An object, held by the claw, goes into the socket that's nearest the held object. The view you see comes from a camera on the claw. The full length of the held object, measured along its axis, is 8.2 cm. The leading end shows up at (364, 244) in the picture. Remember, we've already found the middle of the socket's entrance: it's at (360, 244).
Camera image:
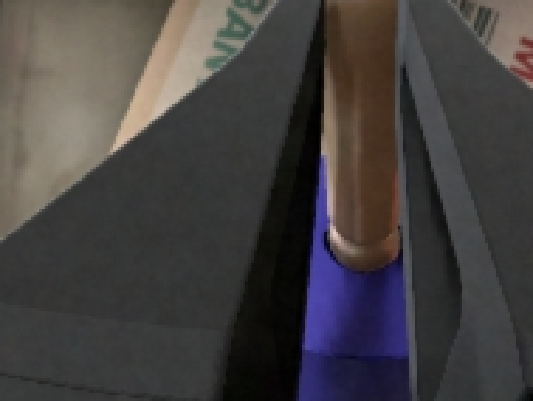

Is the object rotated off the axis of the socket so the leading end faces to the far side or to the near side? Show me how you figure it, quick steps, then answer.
If it were straight, the object would be seen about 42° from end-on
It's seen about 36° from end-on
Its tail end leans 42 - 36 = 6° to the near side, so its leading end points to the far side
Final answer: Far side
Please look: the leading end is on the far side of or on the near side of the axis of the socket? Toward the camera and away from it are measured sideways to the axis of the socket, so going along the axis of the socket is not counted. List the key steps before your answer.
Leading end at (364, 244), socket at (360, 244)
Gap along the axis ≈ 3.0 mm
Pushed straight in, it lands at (362, 253)
Its miss has a component of 9.4 px to the near side
Scale that way ≈ 3.42 px/mm
Offset = 9.4 / 3.42 = 2.7 mm
Final answer: Near side
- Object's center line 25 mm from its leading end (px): (363, 166)
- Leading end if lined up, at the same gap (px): (362, 234)
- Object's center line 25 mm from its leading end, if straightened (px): (378, 157)
